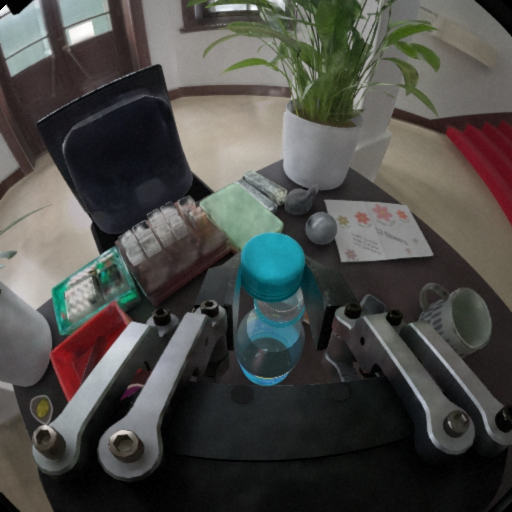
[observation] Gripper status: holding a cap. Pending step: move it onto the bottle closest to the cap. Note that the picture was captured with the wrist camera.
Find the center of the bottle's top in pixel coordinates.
(282, 291)
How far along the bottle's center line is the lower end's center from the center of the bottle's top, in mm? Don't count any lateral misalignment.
5.2 mm
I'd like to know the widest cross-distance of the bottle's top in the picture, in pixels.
46 px
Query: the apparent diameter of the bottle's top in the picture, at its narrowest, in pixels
41 px
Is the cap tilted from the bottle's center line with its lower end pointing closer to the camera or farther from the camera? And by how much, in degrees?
closer, 3°
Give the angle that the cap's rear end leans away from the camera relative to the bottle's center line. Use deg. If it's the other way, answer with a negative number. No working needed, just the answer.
3
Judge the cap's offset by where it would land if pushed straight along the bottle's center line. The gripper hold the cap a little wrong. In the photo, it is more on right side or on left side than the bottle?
Left side
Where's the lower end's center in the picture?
(270, 274)
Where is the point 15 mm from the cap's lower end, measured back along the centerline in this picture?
(273, 257)
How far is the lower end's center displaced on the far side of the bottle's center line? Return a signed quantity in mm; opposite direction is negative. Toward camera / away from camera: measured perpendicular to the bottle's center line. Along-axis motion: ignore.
5.8
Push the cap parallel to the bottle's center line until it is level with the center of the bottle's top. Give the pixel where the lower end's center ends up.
(270, 279)
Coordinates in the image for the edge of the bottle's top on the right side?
(305, 295)
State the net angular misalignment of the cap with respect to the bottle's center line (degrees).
3°
